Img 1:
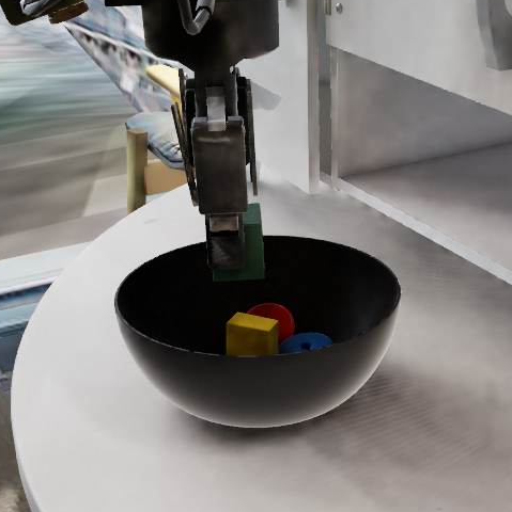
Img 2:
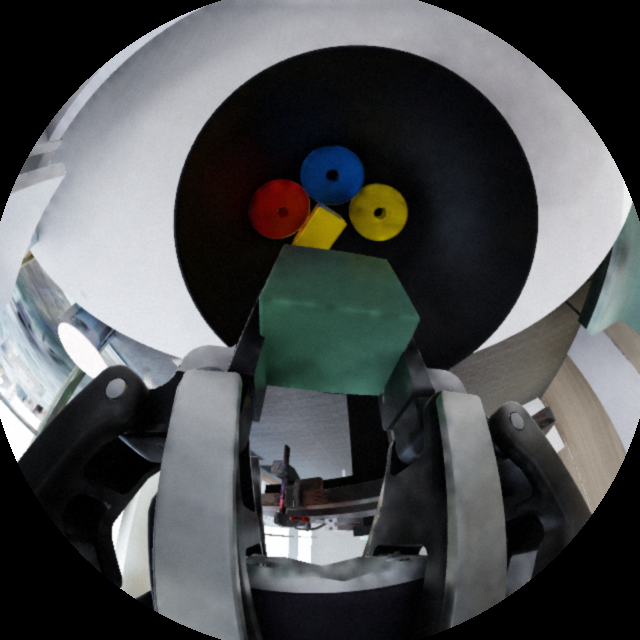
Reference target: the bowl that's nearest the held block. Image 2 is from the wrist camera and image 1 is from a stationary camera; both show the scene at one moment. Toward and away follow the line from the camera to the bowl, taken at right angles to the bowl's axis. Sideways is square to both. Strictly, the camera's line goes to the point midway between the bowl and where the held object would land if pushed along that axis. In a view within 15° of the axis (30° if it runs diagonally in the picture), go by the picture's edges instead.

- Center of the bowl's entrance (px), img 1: (259,289)
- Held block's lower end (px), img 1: (238,268)
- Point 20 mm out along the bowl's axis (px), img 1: (258,258)
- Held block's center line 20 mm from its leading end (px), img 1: (236,238)
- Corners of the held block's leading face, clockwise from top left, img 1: (213,258), (262,255), (265,279), (213,282)
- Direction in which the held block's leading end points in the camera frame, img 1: [0.00, 0.91, 0.42]
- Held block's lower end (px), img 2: (329,288)
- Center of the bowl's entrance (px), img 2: (382,261)
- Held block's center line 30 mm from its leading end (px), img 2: (331,342)
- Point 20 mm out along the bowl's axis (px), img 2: (396,285)
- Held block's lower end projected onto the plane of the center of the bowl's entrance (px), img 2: (329,281)
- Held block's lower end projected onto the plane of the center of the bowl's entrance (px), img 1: (239,277)
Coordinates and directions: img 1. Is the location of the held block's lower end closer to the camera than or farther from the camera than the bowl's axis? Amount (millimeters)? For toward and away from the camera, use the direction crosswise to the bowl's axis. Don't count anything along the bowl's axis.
Farther, 19 mm
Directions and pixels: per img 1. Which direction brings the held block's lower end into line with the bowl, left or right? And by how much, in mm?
Right, 12 mm
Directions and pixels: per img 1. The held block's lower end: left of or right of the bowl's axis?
Left
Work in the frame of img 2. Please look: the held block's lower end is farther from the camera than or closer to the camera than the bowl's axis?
Farther
